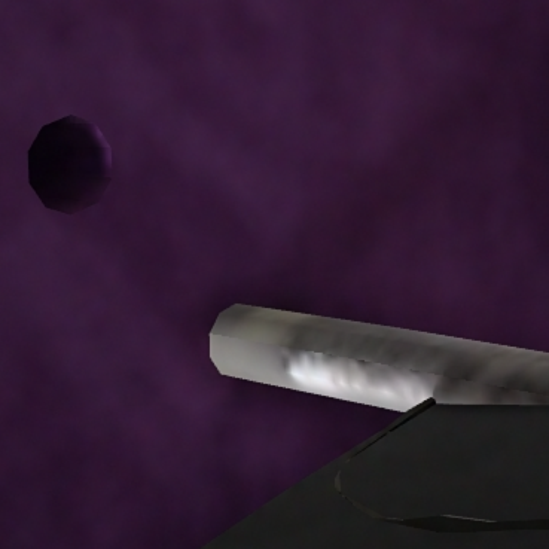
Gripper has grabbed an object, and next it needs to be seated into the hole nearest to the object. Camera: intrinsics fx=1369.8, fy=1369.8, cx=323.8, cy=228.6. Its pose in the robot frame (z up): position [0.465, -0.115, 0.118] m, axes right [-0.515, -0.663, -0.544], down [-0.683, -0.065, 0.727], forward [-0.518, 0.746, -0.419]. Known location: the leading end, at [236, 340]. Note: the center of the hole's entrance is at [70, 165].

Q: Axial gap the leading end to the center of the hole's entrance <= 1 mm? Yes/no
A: Yes
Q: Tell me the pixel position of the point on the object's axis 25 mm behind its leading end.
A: [546, 401]
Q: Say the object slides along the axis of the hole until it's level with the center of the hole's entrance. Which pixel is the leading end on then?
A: [232, 339]
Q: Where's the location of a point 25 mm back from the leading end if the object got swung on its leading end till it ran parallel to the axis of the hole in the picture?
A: [530, 400]
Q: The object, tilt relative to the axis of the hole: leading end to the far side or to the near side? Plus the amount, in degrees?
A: Near side, 3°
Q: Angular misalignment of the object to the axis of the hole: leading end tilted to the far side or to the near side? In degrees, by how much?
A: Near side, 3°
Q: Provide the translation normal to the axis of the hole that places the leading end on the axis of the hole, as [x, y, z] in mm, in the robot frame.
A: [16.9, 0.0, 0.6]
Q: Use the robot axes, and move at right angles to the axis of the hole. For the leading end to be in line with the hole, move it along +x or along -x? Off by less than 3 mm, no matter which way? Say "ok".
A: +x
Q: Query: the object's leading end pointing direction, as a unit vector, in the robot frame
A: [0.04, 1.00, 0.03]
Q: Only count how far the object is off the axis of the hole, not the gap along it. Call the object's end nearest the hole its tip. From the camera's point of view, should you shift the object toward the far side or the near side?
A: The near side
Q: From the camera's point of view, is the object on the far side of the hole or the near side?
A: The far side
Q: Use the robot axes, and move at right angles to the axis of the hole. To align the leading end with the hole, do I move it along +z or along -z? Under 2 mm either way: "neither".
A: neither
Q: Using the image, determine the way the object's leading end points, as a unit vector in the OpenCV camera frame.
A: [-0.70, -0.07, 0.71]
